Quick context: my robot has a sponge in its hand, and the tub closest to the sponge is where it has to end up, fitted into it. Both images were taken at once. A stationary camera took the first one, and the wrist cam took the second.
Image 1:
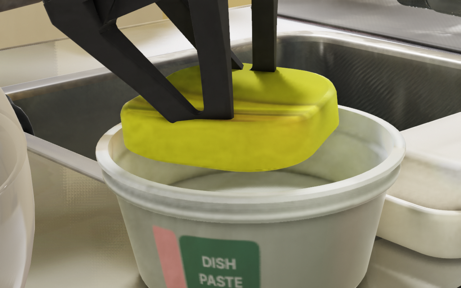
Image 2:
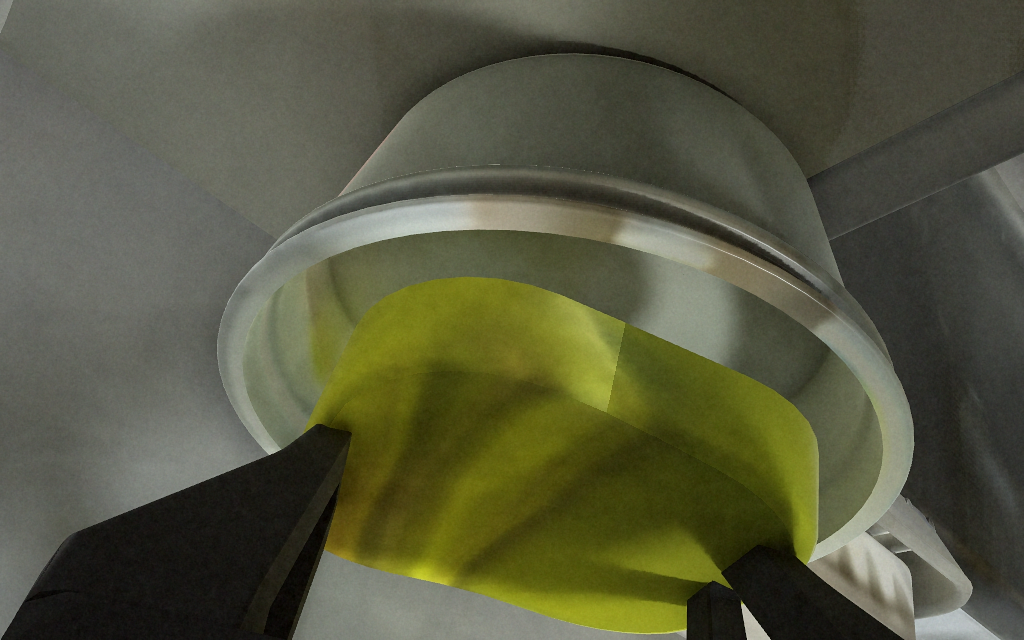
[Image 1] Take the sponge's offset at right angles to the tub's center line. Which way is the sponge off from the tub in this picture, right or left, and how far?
Left, 6.2 mm
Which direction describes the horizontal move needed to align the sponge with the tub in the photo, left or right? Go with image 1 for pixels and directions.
Right
